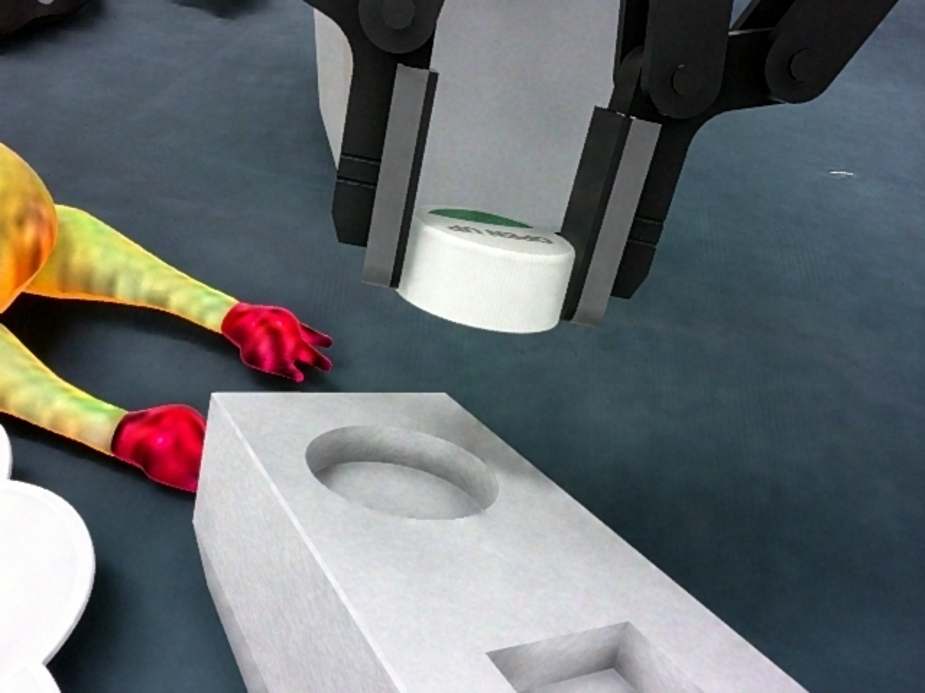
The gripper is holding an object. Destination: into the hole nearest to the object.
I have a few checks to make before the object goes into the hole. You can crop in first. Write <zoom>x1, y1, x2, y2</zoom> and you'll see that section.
<zoom>230, 150, 720, 640</zoom>
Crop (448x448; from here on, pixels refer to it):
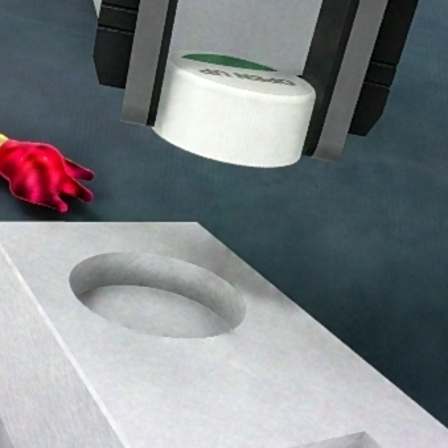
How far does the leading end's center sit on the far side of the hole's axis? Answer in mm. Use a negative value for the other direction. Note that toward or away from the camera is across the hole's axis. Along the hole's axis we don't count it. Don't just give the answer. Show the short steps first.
Leading end at (225, 137), hole at (159, 290)
Gap along the axis ≈ 32.9 mm
Pushed straight in, it lands at (191, 280)
Its miss has a component of 17.0 px away from the camera
Scale that way ≈ 2.01 px/mm
Offset = 17.0 / 2.01 = 8.5 mm
So: 8.5
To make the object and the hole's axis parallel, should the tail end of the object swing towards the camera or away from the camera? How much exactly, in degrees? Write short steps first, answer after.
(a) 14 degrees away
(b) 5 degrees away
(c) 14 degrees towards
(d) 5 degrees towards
Leading end at (225, 137)
10 mm back along its center line: (236, 90)
If it were straight, that would be at (236, 89)
The difference has a component of 0.6 px towards the camera
At about 0.79 px/mm, that's 0.6 / 0.79 = 0.8 mm
Its tail end leans asin(0.8 / 10) = 5° that way, so its leading end points away from the camera
So: b
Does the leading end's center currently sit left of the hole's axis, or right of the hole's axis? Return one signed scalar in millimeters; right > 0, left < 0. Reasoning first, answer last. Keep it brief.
Leading end at (225, 137), hole at (159, 290)
Gap along the axis ≈ 32.9 mm
Pushed straight in, it lands at (191, 280)
Its miss has a component of 29.2 px right
Scale that way ≈ 4.72 px/mm
Offset = 29.2 / 4.72 = 6.2 mm
So: 6.2
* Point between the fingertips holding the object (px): (233, 98)
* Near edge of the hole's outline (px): (147, 333)
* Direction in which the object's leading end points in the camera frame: [-0.22, 0.91, 0.35]
